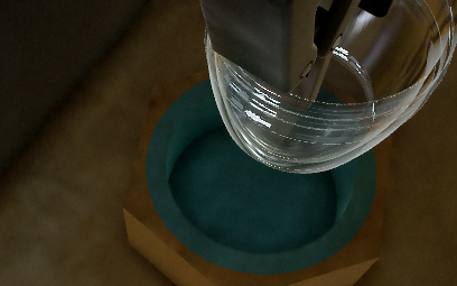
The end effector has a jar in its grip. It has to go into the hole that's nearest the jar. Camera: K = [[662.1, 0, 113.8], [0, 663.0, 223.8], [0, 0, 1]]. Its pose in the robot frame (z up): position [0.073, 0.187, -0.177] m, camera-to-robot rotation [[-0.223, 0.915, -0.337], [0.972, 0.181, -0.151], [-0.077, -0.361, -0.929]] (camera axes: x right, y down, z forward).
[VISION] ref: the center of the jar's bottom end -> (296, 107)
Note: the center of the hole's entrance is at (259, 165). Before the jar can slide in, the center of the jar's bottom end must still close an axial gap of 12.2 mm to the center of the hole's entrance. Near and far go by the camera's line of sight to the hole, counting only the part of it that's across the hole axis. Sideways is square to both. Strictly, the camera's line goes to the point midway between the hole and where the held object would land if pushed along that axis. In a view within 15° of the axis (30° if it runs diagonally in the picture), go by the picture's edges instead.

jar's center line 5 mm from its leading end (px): (298, 101)
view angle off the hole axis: 27°
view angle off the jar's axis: 34°
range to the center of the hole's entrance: 29.9 cm
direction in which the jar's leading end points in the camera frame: [0.05, 0.38, 0.92]
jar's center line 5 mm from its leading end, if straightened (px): (298, 101)
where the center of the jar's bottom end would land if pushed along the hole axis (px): (291, 122)
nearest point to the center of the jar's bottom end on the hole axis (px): (263, 152)
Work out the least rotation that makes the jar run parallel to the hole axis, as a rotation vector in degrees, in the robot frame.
[1, 1, 0]
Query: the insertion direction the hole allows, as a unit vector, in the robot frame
[0.00, 0.00, -1.00]
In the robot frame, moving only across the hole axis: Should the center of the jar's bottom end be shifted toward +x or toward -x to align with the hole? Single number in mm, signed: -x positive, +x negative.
-24.1
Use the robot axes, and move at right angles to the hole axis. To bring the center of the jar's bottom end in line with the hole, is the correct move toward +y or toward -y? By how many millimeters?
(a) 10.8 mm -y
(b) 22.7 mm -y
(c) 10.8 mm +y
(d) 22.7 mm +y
a
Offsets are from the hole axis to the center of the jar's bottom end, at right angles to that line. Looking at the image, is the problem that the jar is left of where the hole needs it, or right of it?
It's right of it.
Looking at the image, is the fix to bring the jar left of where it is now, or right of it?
The fix is to bring it left.
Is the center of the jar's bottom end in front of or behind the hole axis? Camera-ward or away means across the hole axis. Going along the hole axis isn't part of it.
behind
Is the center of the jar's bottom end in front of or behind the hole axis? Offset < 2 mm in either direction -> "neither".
behind
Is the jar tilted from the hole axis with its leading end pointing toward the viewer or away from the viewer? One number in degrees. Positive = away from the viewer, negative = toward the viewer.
-2
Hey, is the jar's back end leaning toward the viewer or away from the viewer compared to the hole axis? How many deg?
away, 2°
